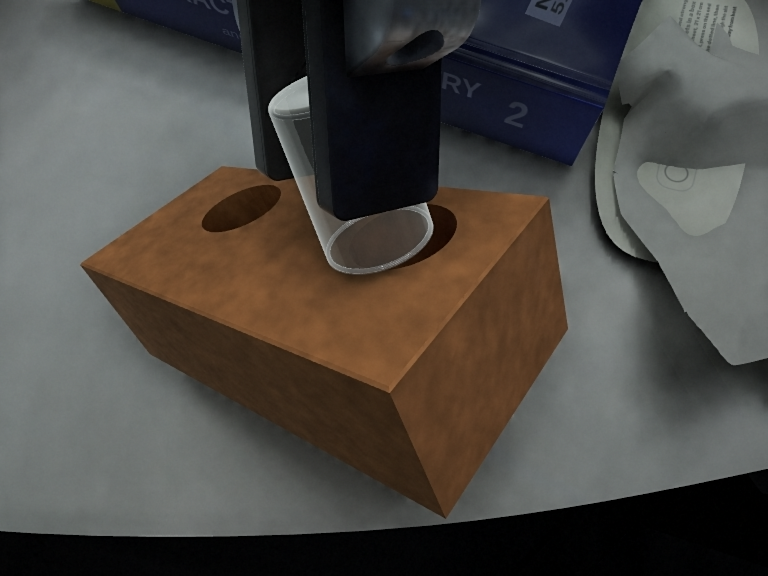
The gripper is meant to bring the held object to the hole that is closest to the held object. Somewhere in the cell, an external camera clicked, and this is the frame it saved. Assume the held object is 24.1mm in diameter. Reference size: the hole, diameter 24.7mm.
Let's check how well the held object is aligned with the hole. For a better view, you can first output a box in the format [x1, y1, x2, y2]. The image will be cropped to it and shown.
[260, 120, 510, 370]
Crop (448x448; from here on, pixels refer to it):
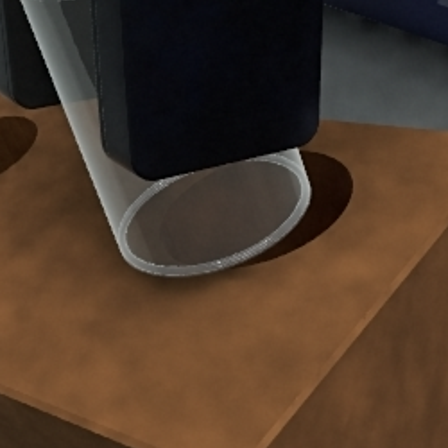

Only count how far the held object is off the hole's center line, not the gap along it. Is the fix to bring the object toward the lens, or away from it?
Away from the lens, 2.1 mm.

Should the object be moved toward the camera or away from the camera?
away from the camera

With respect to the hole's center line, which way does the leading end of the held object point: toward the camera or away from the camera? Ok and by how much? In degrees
away, 0.5°

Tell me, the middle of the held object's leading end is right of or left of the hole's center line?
left

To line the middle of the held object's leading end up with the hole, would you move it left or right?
right
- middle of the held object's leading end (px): (213, 213)
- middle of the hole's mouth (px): (254, 206)
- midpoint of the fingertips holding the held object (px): (148, 119)
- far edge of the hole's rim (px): (236, 161)
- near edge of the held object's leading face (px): (230, 267)
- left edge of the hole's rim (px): (160, 239)
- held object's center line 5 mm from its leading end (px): (201, 179)
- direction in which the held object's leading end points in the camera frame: [0.29, 0.76, 0.59]
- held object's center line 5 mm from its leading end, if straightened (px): (200, 179)
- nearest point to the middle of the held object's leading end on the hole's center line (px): (249, 191)
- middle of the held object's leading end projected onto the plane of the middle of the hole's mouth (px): (218, 228)
